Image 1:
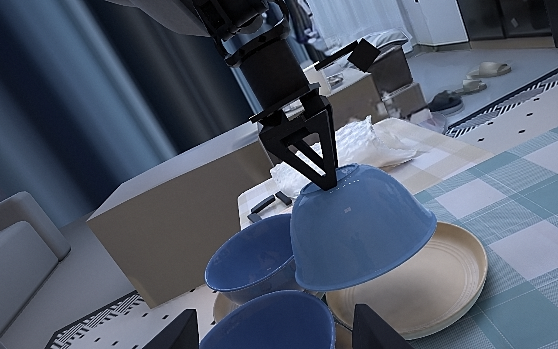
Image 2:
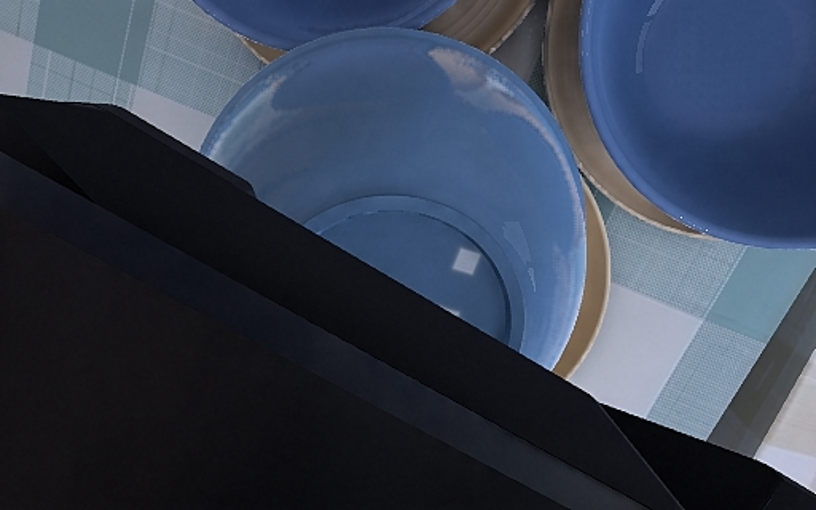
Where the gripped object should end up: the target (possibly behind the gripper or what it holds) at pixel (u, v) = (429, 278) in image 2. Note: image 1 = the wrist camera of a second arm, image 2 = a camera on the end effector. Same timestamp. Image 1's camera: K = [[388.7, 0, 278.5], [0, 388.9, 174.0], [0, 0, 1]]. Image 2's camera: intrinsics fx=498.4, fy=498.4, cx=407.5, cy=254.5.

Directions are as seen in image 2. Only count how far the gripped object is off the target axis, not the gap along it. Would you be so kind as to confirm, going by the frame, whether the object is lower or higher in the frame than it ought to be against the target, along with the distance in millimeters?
Higher, 35 mm

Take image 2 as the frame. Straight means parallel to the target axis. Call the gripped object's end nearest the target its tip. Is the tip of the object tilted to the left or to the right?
The tip is tilted to the left.

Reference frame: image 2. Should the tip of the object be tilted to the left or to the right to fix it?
The tip should be tilted to the right.

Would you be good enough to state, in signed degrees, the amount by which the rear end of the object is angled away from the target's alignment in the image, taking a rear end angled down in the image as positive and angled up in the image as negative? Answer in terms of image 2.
+3°

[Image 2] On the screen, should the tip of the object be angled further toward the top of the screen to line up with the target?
No

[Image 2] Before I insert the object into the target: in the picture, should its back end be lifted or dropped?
Lifted

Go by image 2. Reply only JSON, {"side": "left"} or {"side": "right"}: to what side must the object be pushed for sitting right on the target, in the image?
{"side": "right"}

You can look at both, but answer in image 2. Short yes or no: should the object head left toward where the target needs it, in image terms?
No
